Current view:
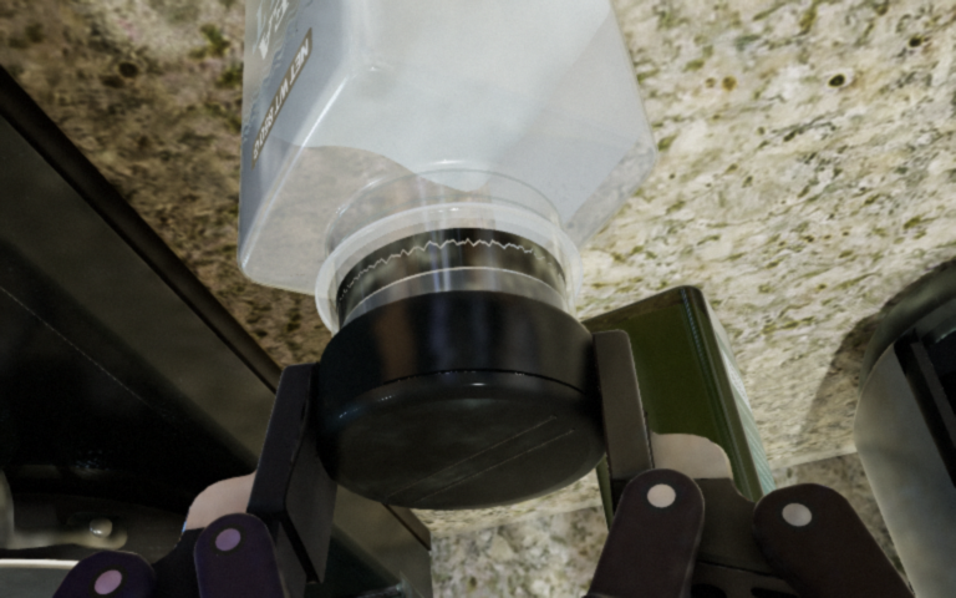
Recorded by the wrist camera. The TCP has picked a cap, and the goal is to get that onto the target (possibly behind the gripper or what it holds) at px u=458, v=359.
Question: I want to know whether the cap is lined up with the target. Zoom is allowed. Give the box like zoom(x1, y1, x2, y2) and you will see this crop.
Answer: zoom(290, 120, 740, 570)
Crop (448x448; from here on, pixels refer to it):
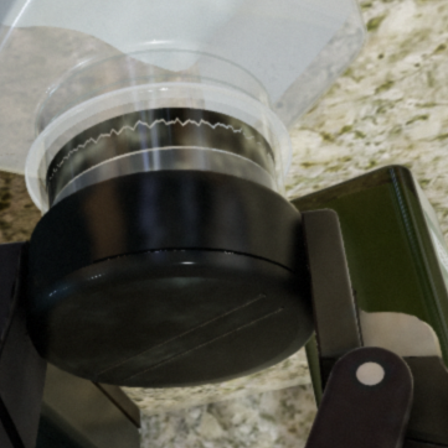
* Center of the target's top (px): (168, 238)
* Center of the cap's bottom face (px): (169, 246)
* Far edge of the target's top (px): (175, 294)
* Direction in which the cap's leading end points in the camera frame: [-0.06, -0.83, 0.56]
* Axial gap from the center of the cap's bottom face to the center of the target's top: 1.8 mm
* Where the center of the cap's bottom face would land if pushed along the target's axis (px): (168, 238)
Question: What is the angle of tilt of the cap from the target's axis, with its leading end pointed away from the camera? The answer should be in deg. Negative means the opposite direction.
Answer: 0
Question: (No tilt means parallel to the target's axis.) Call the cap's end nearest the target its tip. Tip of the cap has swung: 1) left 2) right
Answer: 2
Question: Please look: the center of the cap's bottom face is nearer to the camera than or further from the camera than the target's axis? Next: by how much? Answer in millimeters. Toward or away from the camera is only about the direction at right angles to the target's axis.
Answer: Further, 0.2 mm
